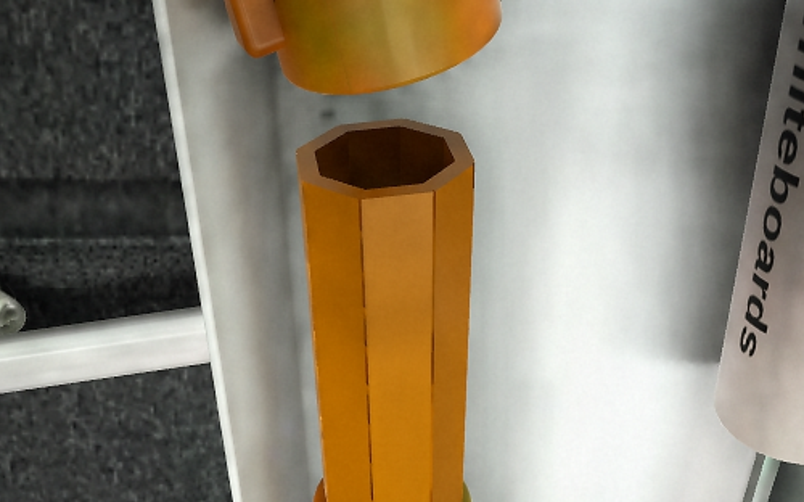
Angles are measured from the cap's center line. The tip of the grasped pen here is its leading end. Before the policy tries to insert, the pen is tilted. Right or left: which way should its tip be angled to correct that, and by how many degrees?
Left, 11 degrees

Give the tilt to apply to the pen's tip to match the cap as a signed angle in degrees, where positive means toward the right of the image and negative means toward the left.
-11°

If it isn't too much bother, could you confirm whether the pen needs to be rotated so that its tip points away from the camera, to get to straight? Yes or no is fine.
No

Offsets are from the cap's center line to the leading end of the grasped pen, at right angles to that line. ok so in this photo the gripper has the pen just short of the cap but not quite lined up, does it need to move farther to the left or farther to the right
farther to the right

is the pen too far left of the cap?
yes

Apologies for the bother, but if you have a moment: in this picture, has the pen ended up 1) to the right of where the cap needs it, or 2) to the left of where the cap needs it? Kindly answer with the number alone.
2

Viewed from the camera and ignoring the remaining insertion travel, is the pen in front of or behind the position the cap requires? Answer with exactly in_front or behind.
in_front

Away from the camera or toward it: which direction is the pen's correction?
Away from the camera.
